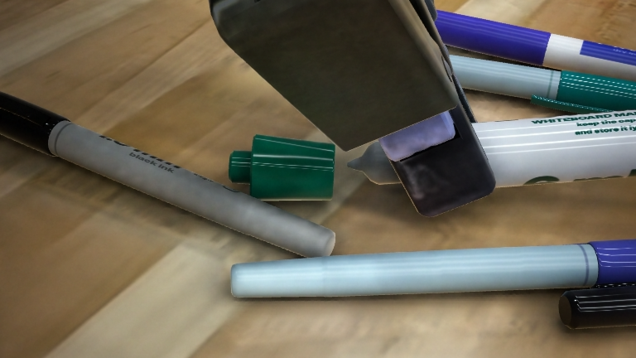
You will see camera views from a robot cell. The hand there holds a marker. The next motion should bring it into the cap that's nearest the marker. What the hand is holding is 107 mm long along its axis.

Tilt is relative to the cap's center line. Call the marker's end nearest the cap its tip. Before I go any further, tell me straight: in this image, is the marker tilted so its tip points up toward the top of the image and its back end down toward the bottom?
No
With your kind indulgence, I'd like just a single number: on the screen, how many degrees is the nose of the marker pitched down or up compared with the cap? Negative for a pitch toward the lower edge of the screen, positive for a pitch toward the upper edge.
-7°
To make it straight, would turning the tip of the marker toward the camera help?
Yes
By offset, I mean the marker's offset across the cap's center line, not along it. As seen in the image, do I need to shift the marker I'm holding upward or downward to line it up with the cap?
downward
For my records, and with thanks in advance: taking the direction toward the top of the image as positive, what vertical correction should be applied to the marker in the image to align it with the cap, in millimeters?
-2.1 mm
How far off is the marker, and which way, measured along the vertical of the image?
2.1 mm toward the top
